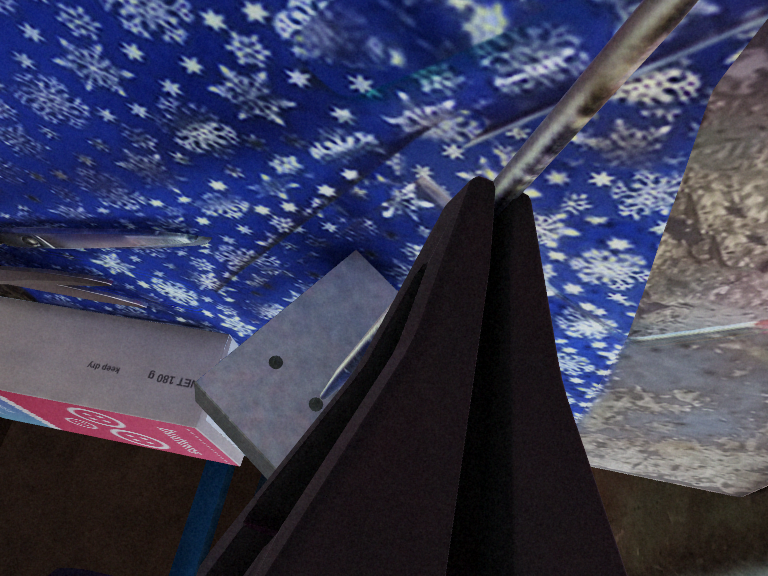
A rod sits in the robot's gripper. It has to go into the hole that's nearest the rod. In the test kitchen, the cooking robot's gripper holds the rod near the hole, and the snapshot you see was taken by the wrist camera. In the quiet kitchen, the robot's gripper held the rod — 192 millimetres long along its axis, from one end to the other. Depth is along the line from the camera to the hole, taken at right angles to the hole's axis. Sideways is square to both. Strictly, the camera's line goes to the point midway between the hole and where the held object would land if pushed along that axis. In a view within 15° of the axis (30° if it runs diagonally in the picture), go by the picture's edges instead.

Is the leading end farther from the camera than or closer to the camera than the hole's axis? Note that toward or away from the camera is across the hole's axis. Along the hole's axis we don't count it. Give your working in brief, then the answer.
Leading end at (322, 397), hole at (315, 404)
Gap along the axis ≈ 20.1 mm
Pushed straight in, it lands at (314, 411)
Its miss has a component of 7.4 px closer to the camera
Scale that way ≈ 2.74 px/mm
Offset = 7.4 / 2.74 = 2.7 mm
Answer: closer
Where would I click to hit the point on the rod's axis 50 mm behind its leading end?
(361, 353)
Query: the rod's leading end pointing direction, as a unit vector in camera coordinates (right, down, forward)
[-0.29, 0.38, 0.88]
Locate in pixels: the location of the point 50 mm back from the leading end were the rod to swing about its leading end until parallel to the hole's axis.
(351, 350)
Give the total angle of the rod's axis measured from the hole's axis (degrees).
3°
